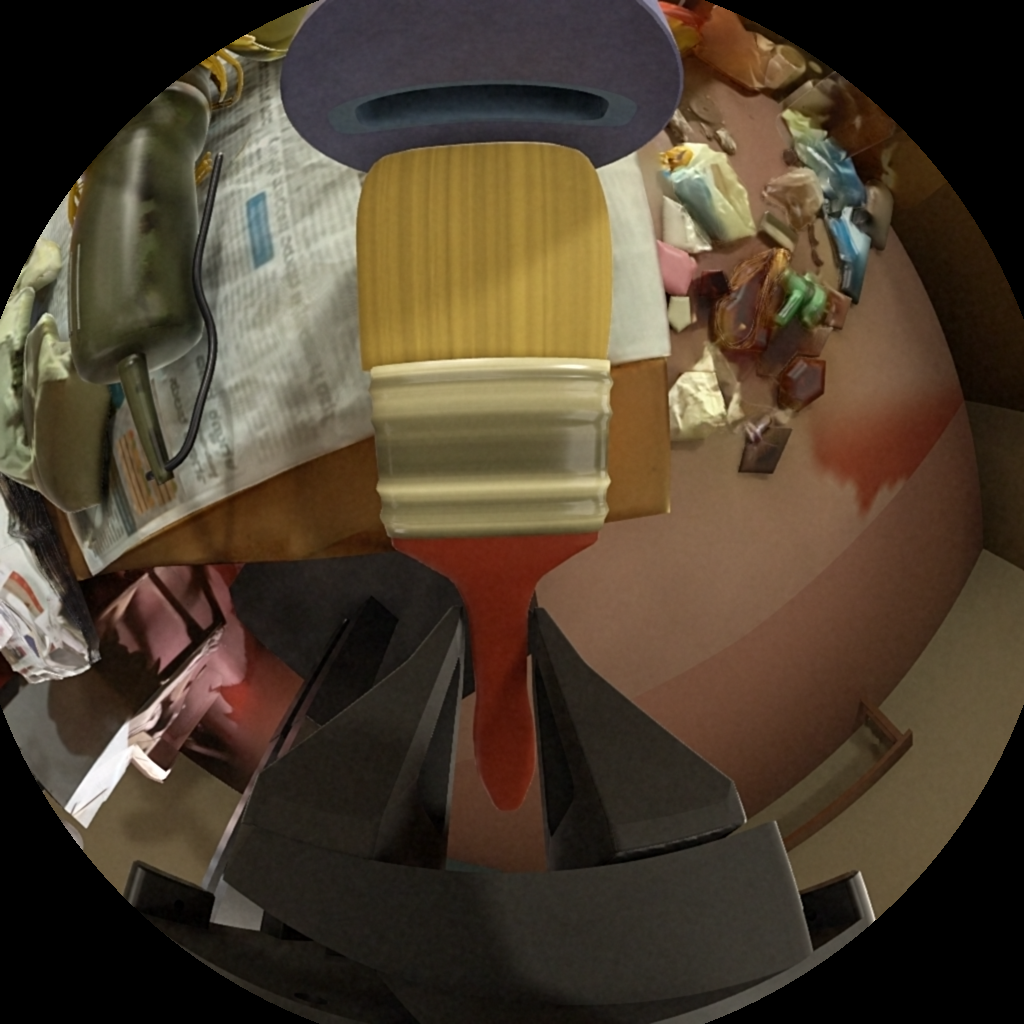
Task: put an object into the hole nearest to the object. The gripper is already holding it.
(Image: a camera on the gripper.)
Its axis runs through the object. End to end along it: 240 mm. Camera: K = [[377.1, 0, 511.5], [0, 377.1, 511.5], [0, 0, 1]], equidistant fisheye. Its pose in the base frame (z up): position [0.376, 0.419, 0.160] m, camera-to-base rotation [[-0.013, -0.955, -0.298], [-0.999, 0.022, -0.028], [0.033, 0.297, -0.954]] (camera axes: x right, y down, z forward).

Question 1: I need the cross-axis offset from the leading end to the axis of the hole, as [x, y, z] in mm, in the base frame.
[0.0, -0.1, 8.9]
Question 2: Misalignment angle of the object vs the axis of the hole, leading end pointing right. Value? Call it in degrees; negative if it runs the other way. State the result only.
0
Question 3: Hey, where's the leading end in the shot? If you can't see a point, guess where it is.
(481, 144)
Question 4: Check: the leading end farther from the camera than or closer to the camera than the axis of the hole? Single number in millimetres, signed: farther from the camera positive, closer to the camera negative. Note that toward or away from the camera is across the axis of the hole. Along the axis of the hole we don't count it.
8.9
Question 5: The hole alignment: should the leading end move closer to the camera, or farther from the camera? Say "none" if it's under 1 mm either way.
Closer
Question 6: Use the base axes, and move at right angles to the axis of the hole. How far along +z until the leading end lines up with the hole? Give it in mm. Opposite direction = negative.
8.9
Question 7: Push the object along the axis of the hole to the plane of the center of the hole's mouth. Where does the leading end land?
(481, 122)
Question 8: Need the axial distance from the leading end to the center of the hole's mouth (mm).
8.3
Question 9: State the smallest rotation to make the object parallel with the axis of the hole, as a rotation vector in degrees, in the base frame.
[0, 1, 0]
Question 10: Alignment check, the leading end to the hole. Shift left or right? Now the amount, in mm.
0.3 mm left
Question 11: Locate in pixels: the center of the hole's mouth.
(480, 102)
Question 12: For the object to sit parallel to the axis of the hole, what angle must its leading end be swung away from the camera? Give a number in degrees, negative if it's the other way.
1
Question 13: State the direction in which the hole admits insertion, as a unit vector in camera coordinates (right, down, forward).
[-0.01, -0.95, -0.30]
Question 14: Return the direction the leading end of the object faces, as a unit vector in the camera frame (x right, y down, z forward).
[-0.02, -0.95, -0.32]
